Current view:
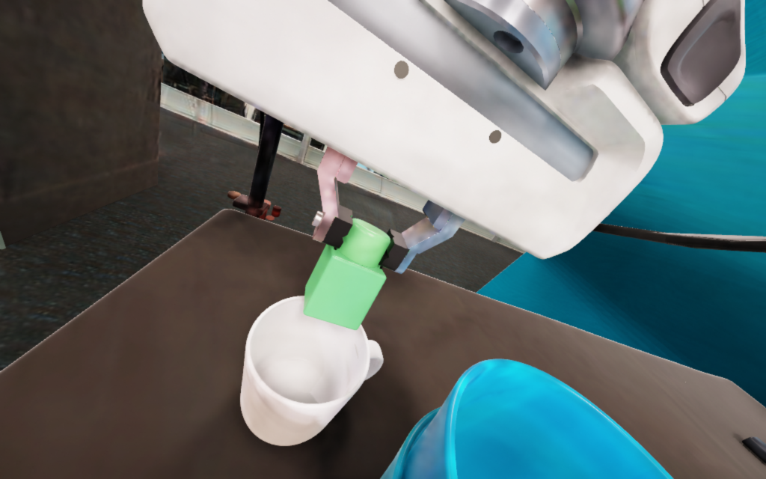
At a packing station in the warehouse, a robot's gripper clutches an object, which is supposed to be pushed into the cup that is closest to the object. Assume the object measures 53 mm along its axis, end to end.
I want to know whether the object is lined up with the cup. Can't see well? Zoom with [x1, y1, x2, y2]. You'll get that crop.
[180, 180, 460, 460]
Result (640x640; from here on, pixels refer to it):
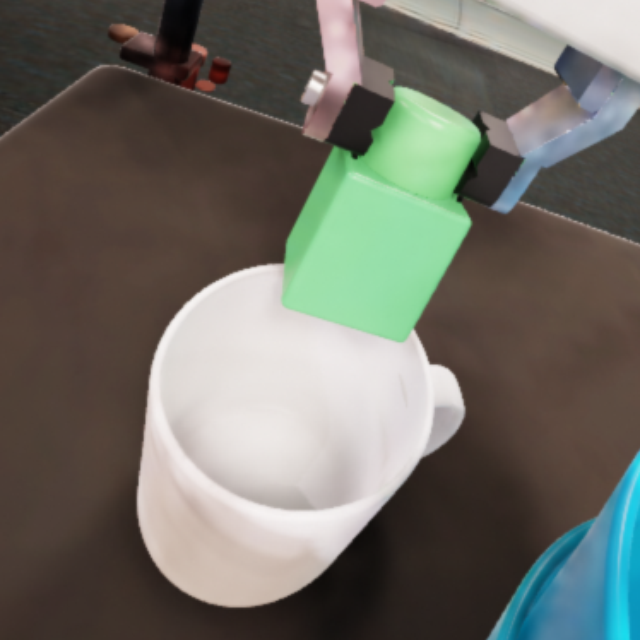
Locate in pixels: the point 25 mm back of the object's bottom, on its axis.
(386, 207)
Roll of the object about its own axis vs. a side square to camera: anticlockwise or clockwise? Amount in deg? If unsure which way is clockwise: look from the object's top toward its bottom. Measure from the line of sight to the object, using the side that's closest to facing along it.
17.2 degrees anticlockwise
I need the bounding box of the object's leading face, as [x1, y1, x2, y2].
[278, 240, 405, 347]
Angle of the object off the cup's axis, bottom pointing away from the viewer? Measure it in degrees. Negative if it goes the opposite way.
-15.8
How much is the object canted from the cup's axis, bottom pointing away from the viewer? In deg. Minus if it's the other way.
-15.8
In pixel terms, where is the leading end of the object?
(341, 290)
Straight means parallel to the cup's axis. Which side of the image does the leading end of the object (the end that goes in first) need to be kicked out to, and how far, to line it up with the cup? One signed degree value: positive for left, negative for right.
-3.3°
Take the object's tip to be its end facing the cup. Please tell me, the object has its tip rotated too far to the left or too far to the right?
Too far to the left.
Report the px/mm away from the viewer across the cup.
3.8
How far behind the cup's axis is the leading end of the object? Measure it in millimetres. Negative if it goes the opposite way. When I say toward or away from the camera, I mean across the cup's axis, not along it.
21
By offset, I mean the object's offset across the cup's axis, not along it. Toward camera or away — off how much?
21 mm away from the camera.
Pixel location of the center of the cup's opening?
(308, 369)
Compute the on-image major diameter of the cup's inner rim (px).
268
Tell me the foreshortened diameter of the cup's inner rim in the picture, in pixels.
236
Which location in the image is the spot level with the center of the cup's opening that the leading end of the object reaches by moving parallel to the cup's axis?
(335, 305)
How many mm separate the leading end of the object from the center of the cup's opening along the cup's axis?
5 mm
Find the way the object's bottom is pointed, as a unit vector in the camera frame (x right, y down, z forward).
[-0.47, 0.87, 0.16]
